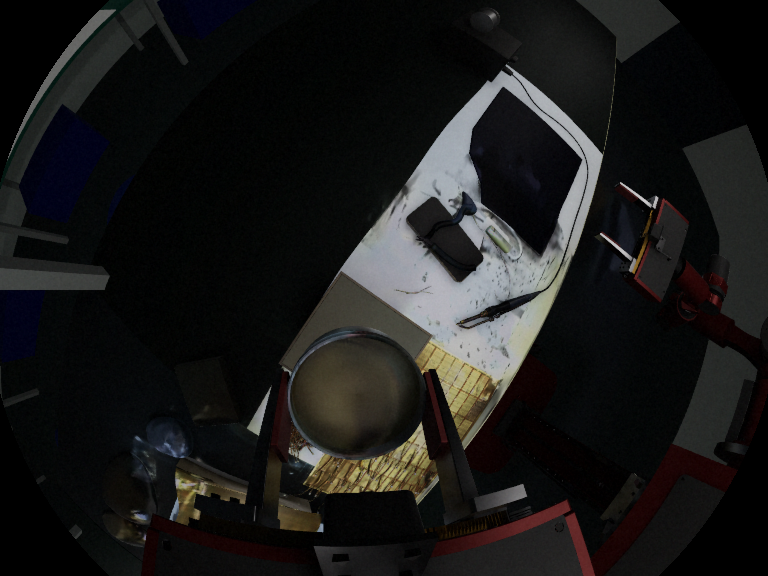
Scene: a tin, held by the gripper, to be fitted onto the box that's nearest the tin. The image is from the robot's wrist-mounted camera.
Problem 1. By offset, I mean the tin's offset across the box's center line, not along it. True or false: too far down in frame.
False
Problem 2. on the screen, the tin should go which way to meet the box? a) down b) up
a
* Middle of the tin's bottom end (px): (355, 384)
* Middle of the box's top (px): (356, 350)
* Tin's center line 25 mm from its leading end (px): (357, 400)
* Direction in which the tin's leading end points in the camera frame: [-0.13, 0.00, 0.99]
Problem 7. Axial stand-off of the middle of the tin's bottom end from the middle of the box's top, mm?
Hard to tell when looking along the axis: roughly 145 to 178 mm. A look from the side would help.
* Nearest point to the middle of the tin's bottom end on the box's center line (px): (369, 408)
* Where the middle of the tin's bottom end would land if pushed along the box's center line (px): (348, 337)
